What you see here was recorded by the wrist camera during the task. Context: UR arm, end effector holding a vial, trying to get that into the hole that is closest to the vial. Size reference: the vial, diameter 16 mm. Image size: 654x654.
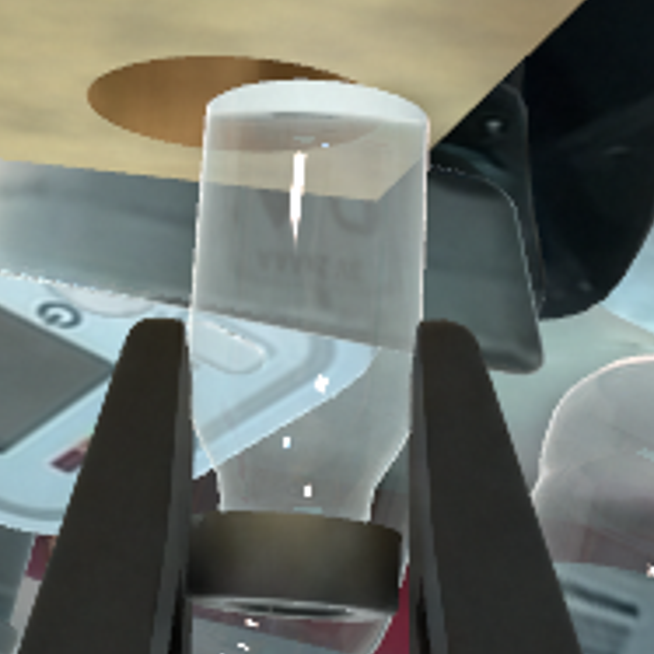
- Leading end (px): [316, 120]
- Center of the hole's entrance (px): [235, 107]
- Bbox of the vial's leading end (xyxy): [206, 79, 428, 156]
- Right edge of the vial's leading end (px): [428, 127]
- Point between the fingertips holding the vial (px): [300, 352]
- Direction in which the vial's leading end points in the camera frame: [0.08, -0.94, 0.34]
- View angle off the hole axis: 72°

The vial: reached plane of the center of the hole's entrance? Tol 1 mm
Yes
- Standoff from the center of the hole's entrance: 1 mm
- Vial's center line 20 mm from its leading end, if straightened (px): [303, 396]
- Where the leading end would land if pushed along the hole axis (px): [317, 112]

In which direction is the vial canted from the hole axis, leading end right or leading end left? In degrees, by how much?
0°

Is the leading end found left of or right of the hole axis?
Right

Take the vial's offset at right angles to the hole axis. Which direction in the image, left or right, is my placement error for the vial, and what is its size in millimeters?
Right, 6 mm
